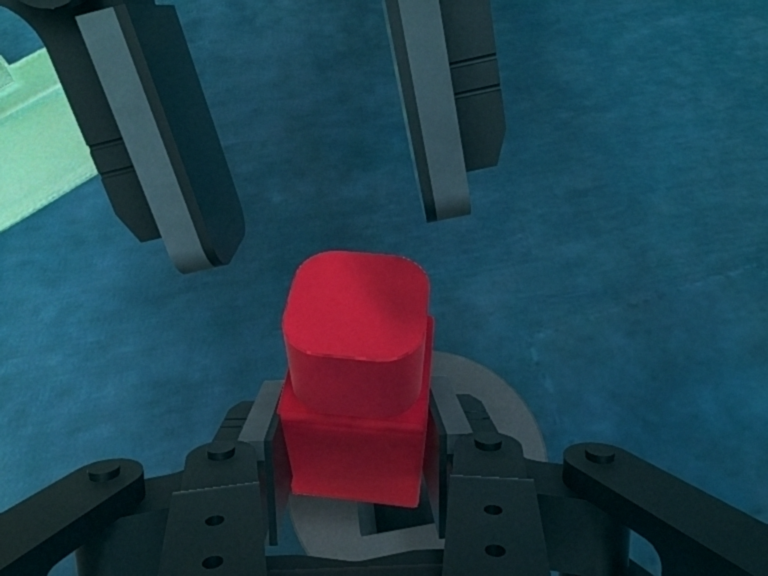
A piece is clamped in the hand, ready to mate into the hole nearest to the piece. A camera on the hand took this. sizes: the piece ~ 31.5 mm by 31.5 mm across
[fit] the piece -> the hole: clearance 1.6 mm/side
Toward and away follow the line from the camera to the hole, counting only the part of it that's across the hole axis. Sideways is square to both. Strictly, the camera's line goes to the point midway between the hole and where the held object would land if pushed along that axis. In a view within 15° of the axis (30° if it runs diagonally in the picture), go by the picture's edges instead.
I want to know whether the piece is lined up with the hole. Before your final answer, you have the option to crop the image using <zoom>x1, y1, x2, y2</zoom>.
<zoom>240, 156, 660, 576</zoom>
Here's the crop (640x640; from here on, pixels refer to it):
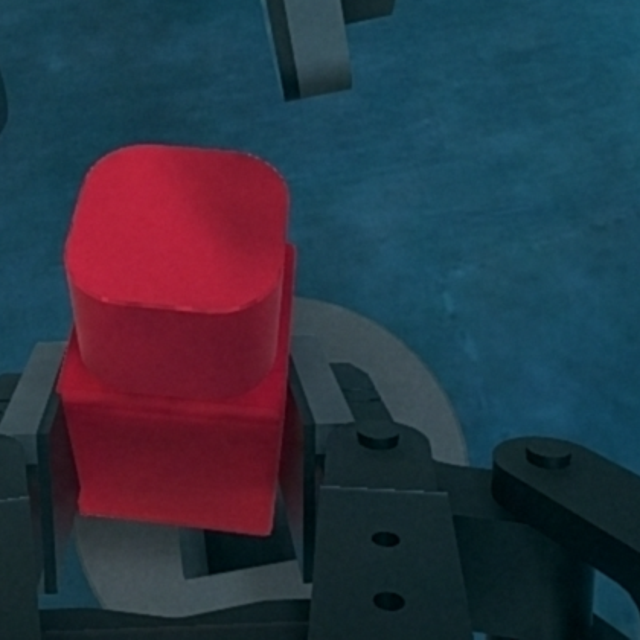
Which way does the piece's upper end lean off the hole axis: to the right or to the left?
right
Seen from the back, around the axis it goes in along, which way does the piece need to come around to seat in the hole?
Counterclockwise
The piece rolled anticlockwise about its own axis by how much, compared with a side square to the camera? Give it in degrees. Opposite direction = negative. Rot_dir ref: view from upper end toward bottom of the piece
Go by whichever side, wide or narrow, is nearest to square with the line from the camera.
-9
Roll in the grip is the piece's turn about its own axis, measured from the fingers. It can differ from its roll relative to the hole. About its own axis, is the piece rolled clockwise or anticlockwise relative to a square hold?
clockwise
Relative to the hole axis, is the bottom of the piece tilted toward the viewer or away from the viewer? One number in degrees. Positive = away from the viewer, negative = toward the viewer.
-2
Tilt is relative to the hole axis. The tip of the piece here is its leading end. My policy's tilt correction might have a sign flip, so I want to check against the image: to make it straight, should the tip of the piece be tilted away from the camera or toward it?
The tip should be tilted away from the camera.
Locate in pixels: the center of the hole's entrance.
(263, 469)
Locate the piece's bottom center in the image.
(187, 440)
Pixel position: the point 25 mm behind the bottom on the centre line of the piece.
(184, 360)
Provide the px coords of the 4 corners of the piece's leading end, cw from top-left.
(113, 355), (283, 371), (271, 537), (79, 516)
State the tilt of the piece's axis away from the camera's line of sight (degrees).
29
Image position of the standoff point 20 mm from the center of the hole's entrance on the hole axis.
(248, 428)
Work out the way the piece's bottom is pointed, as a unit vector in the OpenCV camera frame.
[-0.01, 0.67, 0.74]
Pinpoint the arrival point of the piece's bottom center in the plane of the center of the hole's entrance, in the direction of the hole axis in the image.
(206, 477)
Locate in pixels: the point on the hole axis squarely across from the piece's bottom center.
(249, 431)
